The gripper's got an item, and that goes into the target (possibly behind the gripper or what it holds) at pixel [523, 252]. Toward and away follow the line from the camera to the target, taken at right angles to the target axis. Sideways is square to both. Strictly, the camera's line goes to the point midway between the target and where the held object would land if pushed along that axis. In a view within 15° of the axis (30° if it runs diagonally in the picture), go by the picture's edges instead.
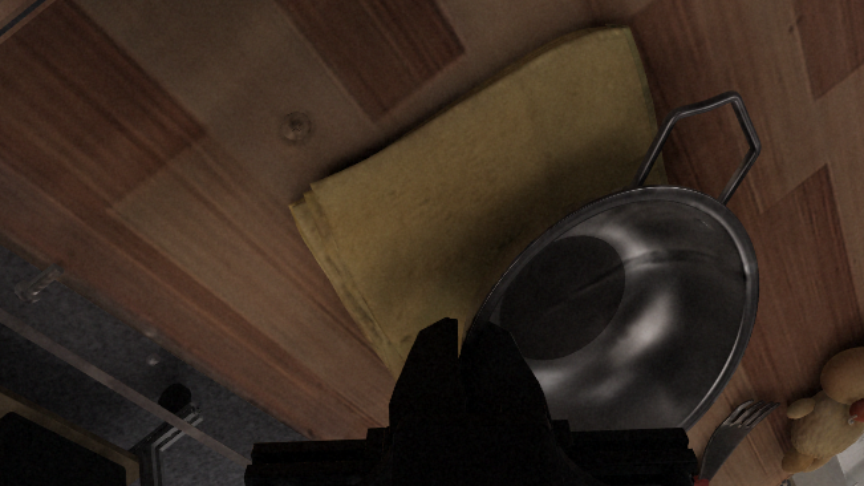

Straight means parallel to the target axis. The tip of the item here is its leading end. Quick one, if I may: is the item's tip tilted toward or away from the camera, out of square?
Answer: Away
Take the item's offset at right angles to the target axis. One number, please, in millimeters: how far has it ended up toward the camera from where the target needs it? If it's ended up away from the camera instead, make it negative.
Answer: -21.7 mm
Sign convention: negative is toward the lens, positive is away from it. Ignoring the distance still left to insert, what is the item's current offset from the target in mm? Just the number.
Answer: 21.7
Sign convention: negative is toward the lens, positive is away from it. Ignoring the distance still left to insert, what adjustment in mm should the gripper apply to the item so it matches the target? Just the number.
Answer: -21.7
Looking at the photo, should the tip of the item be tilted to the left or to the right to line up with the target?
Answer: To the right.
